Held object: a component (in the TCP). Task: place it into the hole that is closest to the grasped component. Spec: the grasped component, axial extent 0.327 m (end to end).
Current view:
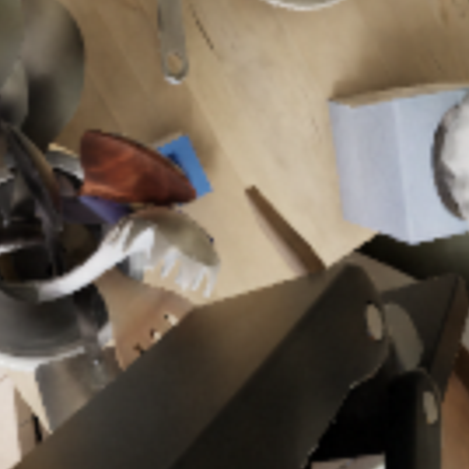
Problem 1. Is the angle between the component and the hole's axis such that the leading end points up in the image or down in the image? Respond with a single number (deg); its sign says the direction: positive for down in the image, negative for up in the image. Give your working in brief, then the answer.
Leading end at (258, 207)
50 mm back along its center line: (274, 226)
If it were straight, that would be at (288, 221)
The difference has a component of 4.5 px down in the image
At about 2.08 px/mm, that's 4.5 / 2.08 = 2.2 mm
Its back end leans asin(2.2 / 50) = 3° that way, so its leading end points up in the image
Answer: -3

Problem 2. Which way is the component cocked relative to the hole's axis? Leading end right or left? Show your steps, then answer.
Leading end at (258, 207)
50 mm back along its center line: (274, 226)
If it were straight, that would be at (288, 221)
The difference has a component of 12.7 px left
At about 2.0 px/mm, that's 12.7 / 2.0 = 6.4 mm
Its back end leans asin(6.4 / 50) = 7° that way, so its leading end points right
Answer: Right

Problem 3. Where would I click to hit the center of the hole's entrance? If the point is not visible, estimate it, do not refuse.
(178, 170)

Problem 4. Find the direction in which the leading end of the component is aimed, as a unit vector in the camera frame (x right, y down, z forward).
[-0.10, -0.25, 0.96]

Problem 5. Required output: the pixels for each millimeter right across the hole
1.2

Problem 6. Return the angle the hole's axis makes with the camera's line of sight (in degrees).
12

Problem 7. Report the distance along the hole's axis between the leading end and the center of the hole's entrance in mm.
Can't tell exactly from nearly end-on: roughly 196 to 263 mm. A look from the side would help.

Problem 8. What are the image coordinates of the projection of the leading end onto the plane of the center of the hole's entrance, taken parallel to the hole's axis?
(177, 168)

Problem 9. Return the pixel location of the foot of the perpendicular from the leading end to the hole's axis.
(259, 210)
